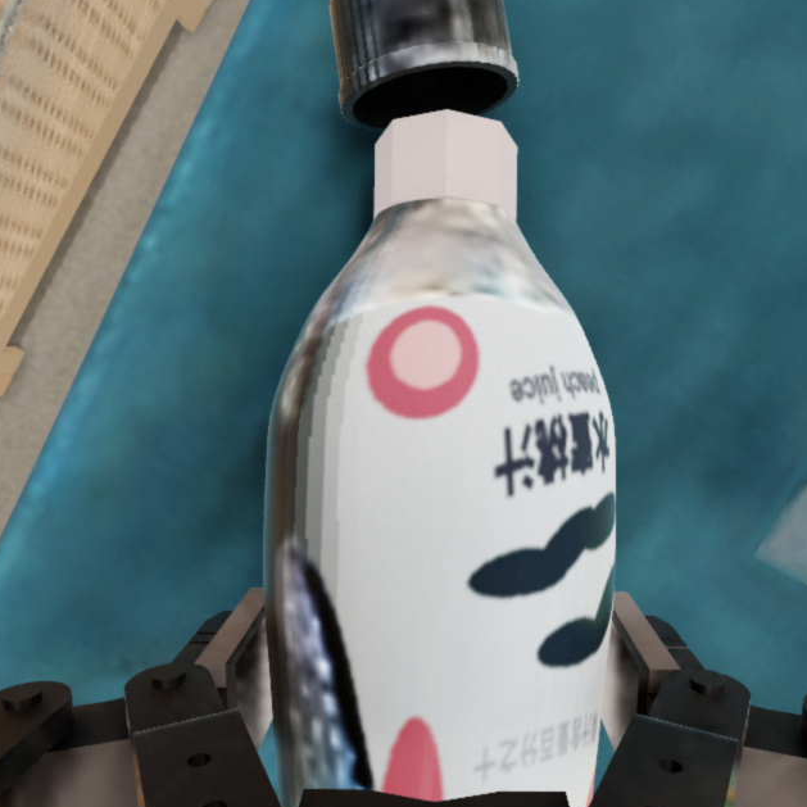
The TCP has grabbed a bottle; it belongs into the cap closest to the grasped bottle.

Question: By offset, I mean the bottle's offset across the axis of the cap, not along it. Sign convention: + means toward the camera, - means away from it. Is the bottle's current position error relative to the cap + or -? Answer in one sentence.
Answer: The error is -.
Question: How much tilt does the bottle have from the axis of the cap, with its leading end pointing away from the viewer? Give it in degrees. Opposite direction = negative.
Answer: 9
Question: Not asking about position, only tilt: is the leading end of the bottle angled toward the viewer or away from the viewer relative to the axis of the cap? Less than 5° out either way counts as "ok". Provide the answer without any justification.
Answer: away
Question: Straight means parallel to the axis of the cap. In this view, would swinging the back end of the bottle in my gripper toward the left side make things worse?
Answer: Yes
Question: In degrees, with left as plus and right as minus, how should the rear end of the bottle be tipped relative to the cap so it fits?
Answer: -9°
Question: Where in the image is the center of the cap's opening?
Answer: x=430, y=101
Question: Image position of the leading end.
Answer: x=446, y=144
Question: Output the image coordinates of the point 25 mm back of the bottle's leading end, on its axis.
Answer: x=444, y=271
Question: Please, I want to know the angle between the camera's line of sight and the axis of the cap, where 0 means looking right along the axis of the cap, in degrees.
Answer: 71
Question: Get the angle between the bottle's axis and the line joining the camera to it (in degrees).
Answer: 66
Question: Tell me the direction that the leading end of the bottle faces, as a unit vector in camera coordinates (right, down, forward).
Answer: [0.01, -1.00, 0.00]
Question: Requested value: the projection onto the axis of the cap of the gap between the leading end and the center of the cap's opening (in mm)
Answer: 6.2
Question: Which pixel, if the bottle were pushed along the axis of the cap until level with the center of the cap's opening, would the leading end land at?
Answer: x=441, y=112
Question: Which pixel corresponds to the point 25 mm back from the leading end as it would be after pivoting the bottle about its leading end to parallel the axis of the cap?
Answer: x=465, y=273
